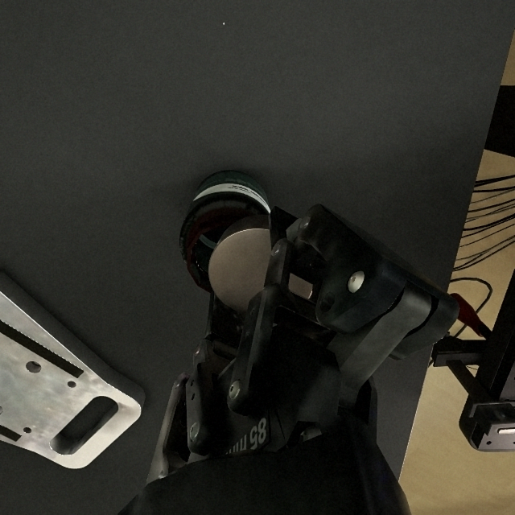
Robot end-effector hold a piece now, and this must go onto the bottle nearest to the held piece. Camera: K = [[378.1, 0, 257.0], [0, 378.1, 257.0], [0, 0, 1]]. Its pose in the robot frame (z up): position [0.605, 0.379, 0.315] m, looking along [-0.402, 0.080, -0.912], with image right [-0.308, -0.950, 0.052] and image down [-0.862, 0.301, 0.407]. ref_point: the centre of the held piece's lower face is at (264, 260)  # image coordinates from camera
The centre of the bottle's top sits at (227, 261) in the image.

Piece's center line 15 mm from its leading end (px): (261, 274)
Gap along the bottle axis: 12 mm
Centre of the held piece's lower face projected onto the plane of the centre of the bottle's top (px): (263, 251)
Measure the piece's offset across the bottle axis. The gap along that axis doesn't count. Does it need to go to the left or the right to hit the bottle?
left
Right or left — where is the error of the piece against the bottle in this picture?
Right
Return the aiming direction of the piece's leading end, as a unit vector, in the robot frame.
[0.00, -0.20, -0.98]
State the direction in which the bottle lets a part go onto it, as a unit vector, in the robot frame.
[0.00, 0.00, -1.00]
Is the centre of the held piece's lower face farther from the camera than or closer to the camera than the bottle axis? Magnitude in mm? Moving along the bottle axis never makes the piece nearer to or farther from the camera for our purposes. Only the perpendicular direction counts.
Closer, 5 mm
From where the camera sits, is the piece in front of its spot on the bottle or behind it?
in front
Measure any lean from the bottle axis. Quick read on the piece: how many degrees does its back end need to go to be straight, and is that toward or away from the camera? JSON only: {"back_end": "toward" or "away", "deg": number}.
{"back_end": "toward", "deg": 3}
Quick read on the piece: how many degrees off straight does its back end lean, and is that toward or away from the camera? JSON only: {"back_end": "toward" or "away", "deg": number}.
{"back_end": "away", "deg": 3}
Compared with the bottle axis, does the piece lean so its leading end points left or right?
Right
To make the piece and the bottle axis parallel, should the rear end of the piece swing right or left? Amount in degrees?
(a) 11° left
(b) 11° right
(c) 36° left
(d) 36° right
b
